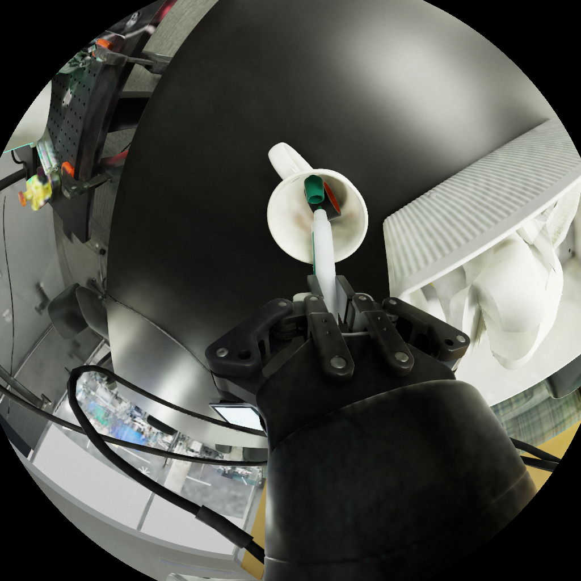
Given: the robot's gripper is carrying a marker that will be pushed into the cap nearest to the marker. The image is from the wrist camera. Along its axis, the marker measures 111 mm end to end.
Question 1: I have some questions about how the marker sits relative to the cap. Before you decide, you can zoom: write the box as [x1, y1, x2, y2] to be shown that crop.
[280, 160, 380, 260]
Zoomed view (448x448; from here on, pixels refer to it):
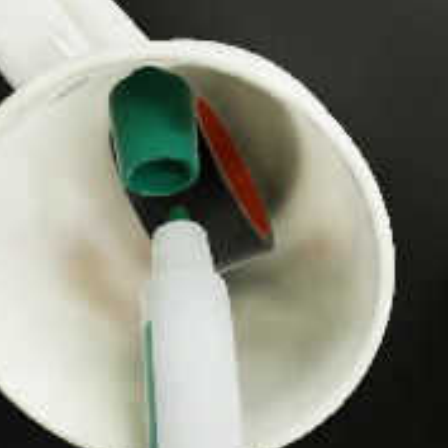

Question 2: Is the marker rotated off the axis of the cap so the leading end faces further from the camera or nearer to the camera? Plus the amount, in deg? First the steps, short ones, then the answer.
If it were straight, the marker would be seen about 58° from end-on
It's seen about 51° from end-on
Its back end leans 58 - 51 = 7° nearer to the camera, so its leading end points further from the camera
Final answer: further, 7 deg

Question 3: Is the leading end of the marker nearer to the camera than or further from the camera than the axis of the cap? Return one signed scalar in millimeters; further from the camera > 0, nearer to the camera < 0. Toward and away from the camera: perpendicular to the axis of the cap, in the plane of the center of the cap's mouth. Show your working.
Leading end at (177,209), cap at (159,176)
Gap along the axis ≈ 6.7 mm
Pushed straight in, it lands at (175,183)
Its miss has a component of 8.2 px further from the camera
Scale that way ≈ 2.54 px/mm
Offset = 8.2 / 2.54 = 3.2 mm
Final answer: 3.2
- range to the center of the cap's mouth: 21.5 cm
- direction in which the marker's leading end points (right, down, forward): [0.00, -0.95, 0.30]
